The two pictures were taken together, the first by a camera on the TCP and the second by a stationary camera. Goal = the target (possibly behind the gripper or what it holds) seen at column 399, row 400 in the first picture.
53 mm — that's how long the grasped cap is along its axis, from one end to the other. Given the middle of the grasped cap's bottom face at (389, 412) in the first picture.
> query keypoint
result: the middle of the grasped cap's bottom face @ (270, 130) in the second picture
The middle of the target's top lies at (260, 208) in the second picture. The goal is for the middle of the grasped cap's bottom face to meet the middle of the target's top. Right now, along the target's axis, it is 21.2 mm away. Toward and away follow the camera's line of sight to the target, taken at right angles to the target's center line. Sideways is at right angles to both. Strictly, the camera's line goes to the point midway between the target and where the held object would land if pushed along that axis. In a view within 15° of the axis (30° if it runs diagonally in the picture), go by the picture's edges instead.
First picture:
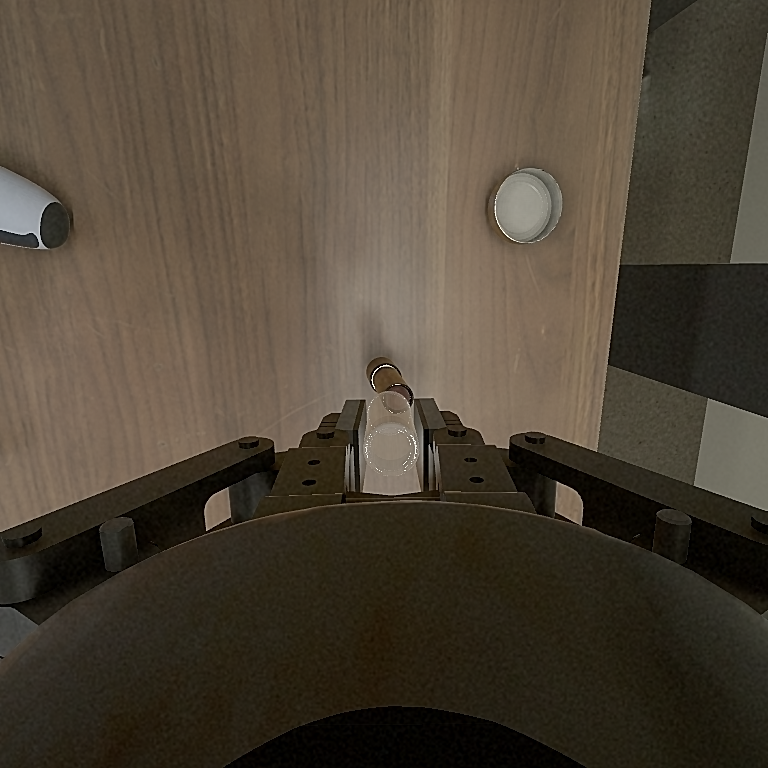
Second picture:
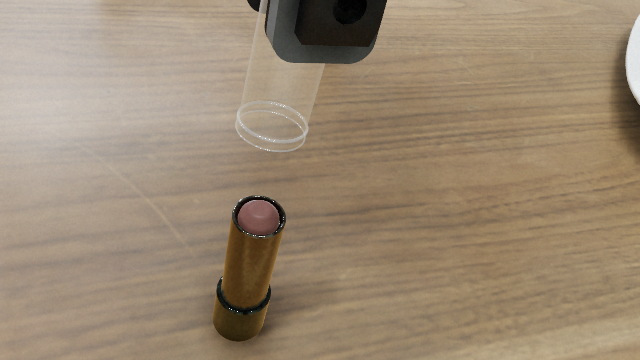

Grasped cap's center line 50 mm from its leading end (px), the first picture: (391, 447)
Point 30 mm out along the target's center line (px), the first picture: (412, 421)
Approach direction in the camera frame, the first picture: [-0.14, -0.24, 0.96]
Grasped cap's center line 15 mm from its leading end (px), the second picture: (283, 78)
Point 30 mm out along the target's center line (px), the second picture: (277, 126)
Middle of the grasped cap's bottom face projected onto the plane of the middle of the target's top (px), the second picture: (259, 186)
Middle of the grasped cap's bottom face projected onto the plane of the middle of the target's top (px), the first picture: (382, 398)
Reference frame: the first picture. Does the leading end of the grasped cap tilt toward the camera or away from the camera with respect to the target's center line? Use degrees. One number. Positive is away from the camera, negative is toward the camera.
+8
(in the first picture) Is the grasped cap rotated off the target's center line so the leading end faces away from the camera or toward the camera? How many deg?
Away, 8 degrees
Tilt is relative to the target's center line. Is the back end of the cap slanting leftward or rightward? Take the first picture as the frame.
It slants leftward.
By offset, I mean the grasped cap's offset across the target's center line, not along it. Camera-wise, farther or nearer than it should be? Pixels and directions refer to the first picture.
Nearer
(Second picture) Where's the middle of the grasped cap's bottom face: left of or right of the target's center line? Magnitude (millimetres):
Left, 1 mm
